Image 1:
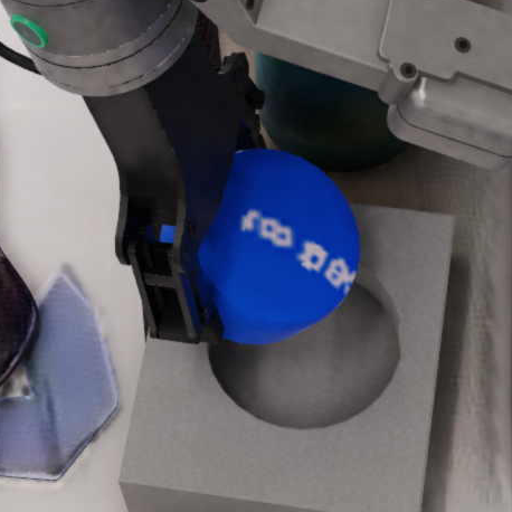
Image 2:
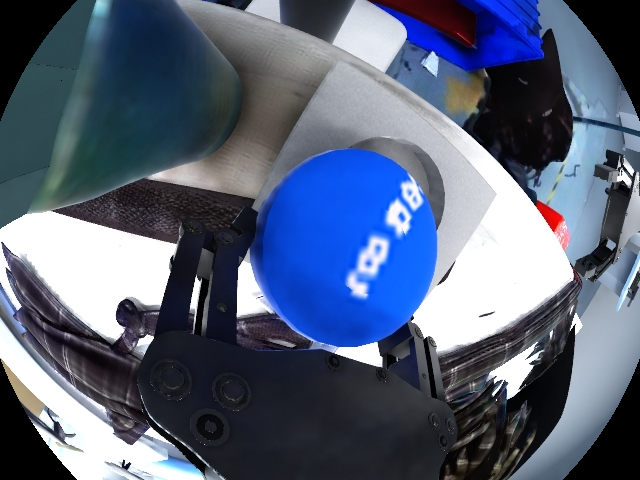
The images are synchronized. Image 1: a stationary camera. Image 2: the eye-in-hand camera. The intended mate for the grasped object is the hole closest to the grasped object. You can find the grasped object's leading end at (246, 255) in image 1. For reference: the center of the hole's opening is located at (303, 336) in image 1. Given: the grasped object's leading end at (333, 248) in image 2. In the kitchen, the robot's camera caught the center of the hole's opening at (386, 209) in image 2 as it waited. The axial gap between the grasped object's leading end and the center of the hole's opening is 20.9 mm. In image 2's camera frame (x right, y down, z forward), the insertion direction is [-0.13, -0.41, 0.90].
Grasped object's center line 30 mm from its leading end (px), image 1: (278, 230)
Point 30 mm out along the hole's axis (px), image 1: (302, 305)
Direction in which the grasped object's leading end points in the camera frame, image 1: [-0.37, 0.35, 0.86]
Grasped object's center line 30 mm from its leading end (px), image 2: (370, 252)
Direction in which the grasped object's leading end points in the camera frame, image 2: [-0.35, -0.01, 0.94]
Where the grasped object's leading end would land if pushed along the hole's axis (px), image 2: (326, 230)
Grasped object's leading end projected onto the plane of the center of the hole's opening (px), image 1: (248, 277)
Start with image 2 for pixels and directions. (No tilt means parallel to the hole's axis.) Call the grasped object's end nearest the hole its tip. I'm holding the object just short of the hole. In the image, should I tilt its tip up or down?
Up
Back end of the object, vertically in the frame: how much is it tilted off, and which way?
22°, up
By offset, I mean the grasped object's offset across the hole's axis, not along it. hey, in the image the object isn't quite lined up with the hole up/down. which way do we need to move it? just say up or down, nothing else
up
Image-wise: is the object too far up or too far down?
Too far down
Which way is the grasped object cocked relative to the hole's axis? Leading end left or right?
Left
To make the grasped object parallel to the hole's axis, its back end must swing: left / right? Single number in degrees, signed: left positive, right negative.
14
